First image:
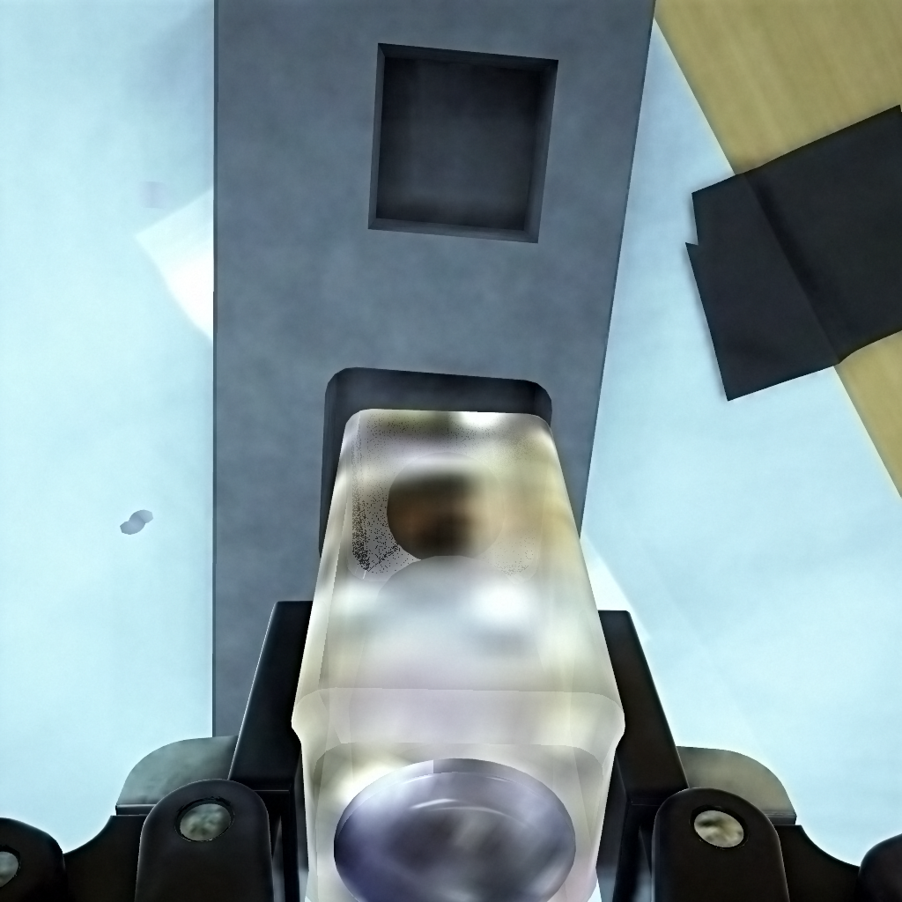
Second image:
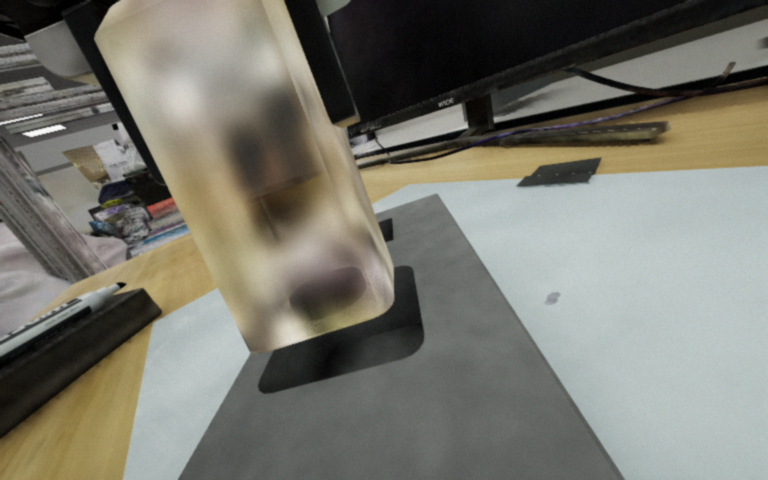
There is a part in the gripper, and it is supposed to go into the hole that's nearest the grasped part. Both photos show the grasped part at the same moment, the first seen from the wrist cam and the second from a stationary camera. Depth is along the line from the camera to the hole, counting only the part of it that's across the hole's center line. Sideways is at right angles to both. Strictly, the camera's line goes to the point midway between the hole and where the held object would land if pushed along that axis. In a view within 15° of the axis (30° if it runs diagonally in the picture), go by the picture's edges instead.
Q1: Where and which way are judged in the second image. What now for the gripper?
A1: Swing the part's rear end 3.1° left and 9.2° closer to the camera, pivoting on its leading end. Roll it 2.6° clockwise, as seen from its rear end. Shift the part 2 mm closer to the camera. Then push it straight in.
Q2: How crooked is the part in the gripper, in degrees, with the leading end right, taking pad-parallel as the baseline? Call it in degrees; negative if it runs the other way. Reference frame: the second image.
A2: 0.8
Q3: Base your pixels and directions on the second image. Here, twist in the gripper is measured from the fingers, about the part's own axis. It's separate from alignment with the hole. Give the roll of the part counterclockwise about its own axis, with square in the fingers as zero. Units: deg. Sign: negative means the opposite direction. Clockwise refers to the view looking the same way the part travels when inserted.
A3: -0.6
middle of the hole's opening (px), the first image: [432, 481]
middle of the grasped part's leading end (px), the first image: [445, 498]
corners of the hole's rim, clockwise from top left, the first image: [326, 364], [555, 382], [530, 587], [317, 573]
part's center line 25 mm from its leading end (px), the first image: [447, 576]
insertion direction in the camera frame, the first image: [-0.02, -0.32, 0.95]
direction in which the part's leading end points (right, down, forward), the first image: [-0.02, -0.47, 0.88]
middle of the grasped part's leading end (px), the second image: [333, 303]
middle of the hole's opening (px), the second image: [346, 317]
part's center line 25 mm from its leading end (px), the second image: [300, 223]
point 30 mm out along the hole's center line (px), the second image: [303, 225]
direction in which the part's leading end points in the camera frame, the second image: [0.33, 0.92, 0.20]
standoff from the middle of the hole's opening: 5 mm
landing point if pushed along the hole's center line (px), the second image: [339, 316]
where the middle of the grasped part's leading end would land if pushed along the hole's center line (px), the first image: [445, 489]
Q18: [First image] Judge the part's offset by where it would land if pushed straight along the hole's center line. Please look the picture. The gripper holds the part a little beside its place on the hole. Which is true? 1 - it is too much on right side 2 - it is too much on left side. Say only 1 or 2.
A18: 1
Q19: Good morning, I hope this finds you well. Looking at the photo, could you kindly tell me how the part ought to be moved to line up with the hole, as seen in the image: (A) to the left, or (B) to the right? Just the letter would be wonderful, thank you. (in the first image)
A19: A
